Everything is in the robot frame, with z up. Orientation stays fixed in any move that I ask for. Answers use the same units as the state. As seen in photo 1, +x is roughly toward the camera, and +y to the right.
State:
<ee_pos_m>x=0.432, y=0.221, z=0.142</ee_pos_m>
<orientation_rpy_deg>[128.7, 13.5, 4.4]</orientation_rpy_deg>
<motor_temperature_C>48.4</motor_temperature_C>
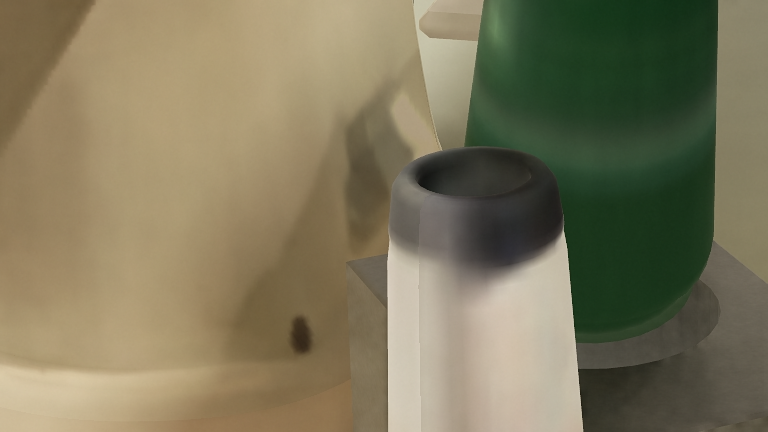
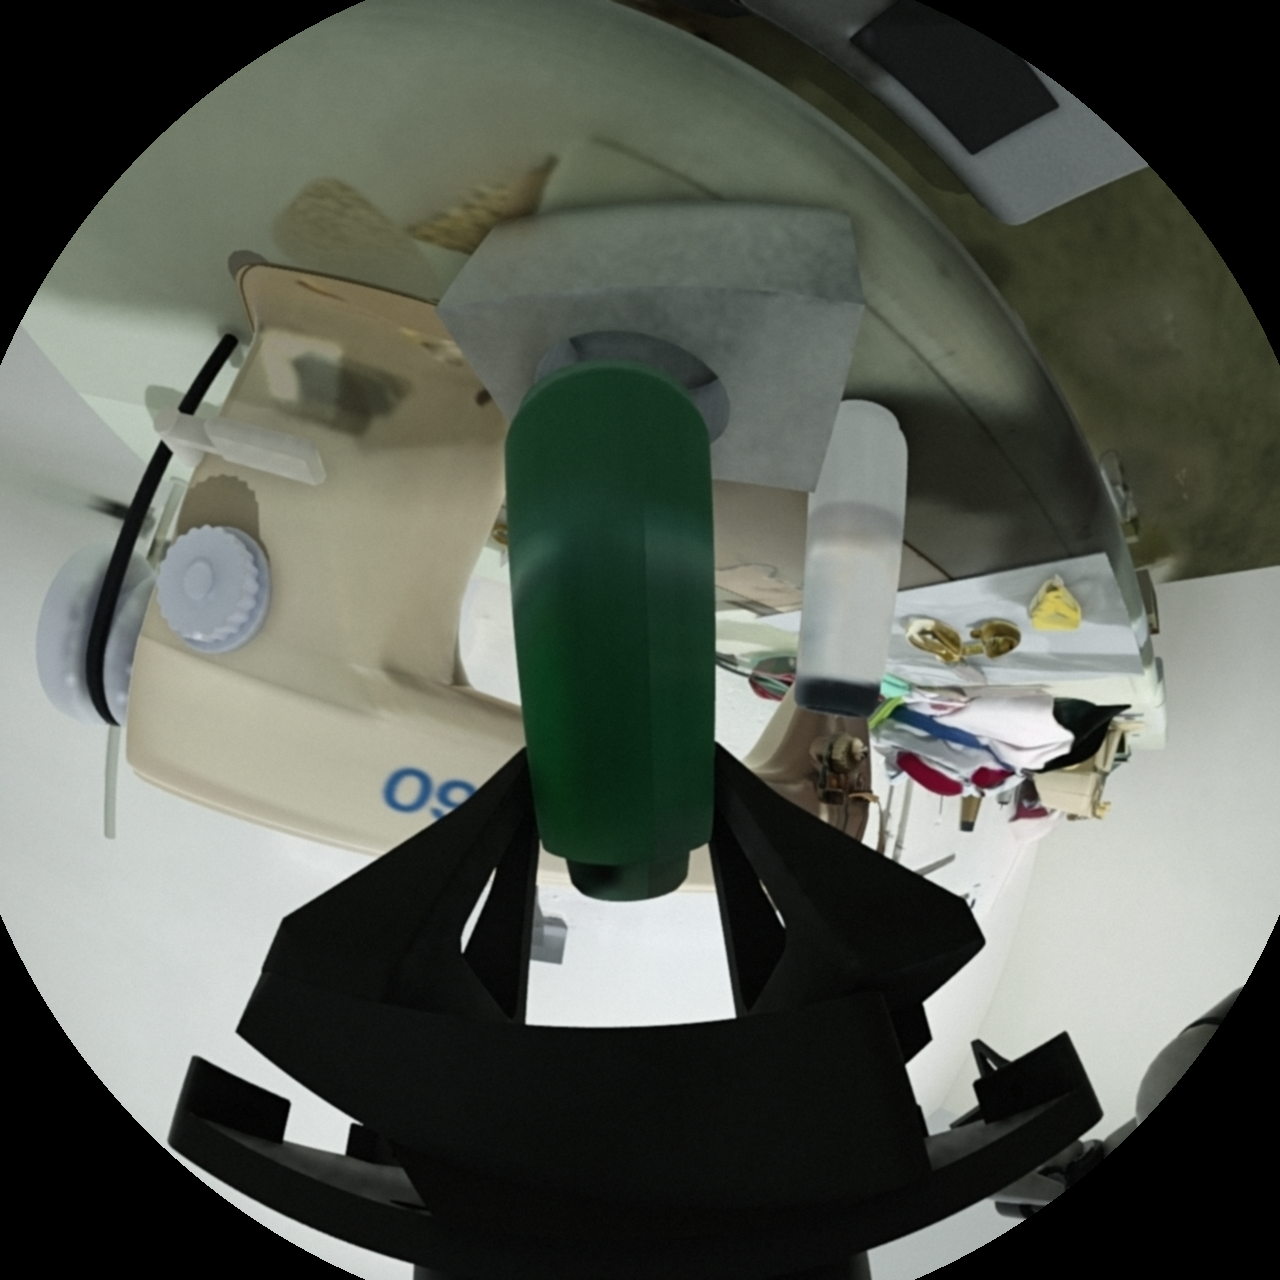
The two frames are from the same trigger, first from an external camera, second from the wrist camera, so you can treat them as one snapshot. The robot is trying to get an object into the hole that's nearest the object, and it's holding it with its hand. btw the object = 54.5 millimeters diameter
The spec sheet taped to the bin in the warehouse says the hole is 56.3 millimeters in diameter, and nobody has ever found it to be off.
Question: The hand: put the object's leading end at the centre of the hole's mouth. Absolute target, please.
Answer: x=0.437, y=0.222, z=0.135
